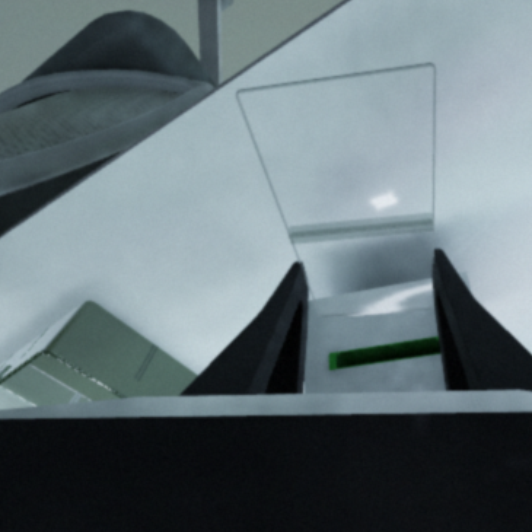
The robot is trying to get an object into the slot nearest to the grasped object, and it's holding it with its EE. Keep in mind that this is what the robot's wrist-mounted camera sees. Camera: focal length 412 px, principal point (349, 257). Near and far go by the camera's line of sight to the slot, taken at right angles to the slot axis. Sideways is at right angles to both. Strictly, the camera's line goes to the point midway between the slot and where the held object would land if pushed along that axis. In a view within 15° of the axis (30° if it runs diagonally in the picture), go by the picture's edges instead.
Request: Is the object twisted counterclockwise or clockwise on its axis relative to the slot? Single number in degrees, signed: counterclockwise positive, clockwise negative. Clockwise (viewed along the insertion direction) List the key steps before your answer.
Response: Across its leading end, its midline runs from (320, 316) to (432, 308)
Matched to the slot, that would run from (320, 318) to (431, 306)
So it's rolled about 3° clockwise
Final answer: -3
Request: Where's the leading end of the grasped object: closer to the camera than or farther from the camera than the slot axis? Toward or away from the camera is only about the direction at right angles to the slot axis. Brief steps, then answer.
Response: Leading end at (375, 312), slot at (392, 352)
Gap along the axis ≈ 25.0 mm
Pushed straight in, it lands at (386, 331)
Its miss has a component of 21.0 px farther from the camera
Scale that way ≈ 1.96 px/mm
Offset = 21.0 / 1.96 = 10.7 mm
Final answer: farther
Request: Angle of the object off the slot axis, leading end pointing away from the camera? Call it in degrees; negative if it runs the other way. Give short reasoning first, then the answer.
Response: Leading end at (375, 312)
50 mm back along its center line: (361, 236)
If it were straight, that would be at (345, 258)
The difference has a component of 12.9 px farther from the camera
At about 2.38 px/mm, that's 12.9 / 2.38 = 5.4 mm
Its rear end leans asin(5.4 / 50) = 6° that way, so its leading end points closer to the camera
Final answer: -6
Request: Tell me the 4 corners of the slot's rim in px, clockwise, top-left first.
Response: (335, 353), (449, 335), (453, 350), (336, 368)
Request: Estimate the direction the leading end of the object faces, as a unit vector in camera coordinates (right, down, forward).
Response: [0.15, 0.64, 0.76]
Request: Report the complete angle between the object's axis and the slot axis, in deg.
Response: 12°
